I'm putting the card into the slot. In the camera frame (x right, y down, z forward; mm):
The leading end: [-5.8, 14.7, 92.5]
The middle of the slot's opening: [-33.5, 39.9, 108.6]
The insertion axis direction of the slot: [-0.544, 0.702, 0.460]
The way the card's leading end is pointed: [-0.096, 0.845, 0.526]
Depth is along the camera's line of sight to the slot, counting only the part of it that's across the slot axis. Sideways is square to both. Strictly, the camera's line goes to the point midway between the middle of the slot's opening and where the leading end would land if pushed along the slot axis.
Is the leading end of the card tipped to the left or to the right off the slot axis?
Right
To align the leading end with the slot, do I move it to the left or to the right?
Left
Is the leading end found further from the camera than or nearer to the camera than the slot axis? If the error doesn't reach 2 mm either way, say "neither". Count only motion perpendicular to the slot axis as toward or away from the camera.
Further
